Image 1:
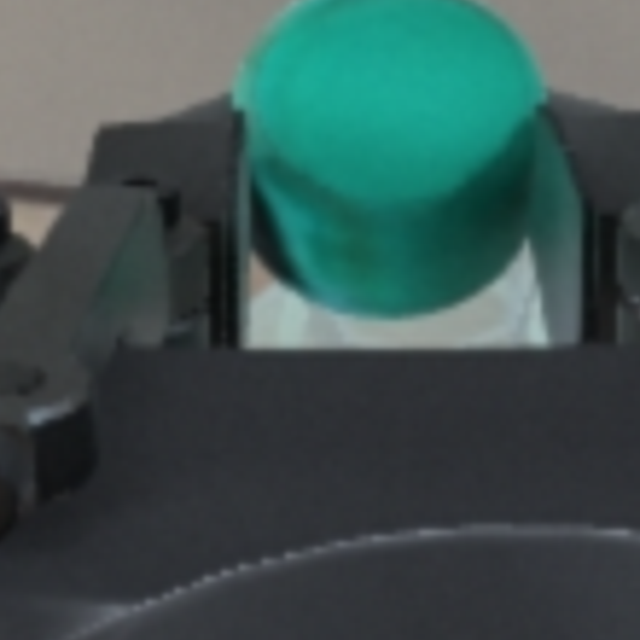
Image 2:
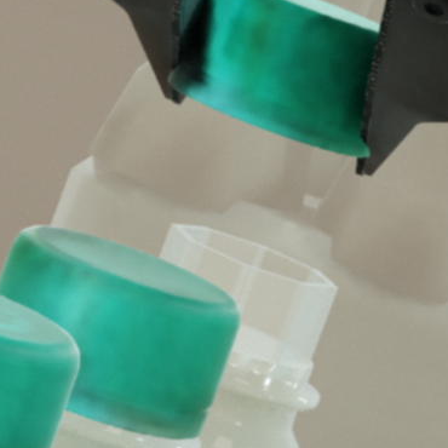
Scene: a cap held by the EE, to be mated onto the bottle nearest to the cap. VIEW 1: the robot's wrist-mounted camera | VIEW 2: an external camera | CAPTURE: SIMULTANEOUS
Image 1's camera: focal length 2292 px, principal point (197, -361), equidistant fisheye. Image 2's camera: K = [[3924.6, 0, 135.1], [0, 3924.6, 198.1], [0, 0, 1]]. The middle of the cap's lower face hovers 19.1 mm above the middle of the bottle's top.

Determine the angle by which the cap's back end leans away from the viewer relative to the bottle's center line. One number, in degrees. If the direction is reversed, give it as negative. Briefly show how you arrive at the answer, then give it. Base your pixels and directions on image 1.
If it were straight, the cap would be seen about 33° from end-on
It's seen about 34° from end-on
Its back end leans 34 - 33 = 1° away from the viewer, so its lower end points toward the viewer
Answer: 1
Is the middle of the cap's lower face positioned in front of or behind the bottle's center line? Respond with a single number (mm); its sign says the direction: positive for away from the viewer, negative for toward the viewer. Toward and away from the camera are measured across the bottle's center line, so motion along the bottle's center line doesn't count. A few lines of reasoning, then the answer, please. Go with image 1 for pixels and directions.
Image 1: lower end at (386, 192), bottle at (423, 265)
Image 2: lower end at (268, 120), bottle at (254, 255)
Let g be the gap along the axis, d the offset away from image 1's camera, and s the offset to the right in image 1
s ≈ -4.5 mm
In image 1 it looks 7.2 mm out along the axis: 0.52 g + 0.85 d + 0.01 s = 7.2
In image 2 it looks 18.6 mm out along the axis: 0.99 g + 0.14 d - 0.03 s = 18.6
Solving: g = 19.1 mm, d = -3.2 mm
Answer: -3.2
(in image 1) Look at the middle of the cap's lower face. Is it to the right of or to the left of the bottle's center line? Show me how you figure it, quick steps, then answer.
Lower end at (386, 192), bottle at (423, 265)
Gap along the axis ≈ 19.1 mm
Pushed straight on, it lands at (380, 288)
Its miss has a component of 41.0 px to the left
Scale that way ≈ 9.19 px/mm
Offset = 41.0 / 9.19 = 4.5 mm
Answer: Left
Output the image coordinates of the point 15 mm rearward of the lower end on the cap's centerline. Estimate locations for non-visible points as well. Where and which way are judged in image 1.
(389, 107)
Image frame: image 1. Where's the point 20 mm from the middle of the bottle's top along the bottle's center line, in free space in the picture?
(431, 164)
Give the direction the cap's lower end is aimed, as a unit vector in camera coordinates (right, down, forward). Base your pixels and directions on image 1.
[0.04, 0.74, 0.67]
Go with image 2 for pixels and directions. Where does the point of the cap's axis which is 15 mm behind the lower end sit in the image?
(305, 21)
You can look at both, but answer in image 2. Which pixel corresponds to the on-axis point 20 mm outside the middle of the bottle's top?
(304, 125)
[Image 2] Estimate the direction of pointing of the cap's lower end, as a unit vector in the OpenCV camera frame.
[-0.34, 0.93, 0.13]
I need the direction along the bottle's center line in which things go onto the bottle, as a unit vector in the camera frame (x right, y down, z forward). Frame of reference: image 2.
[-0.35, 0.93, 0.14]
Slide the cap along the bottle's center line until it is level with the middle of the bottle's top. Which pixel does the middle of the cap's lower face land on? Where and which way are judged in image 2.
(221, 244)
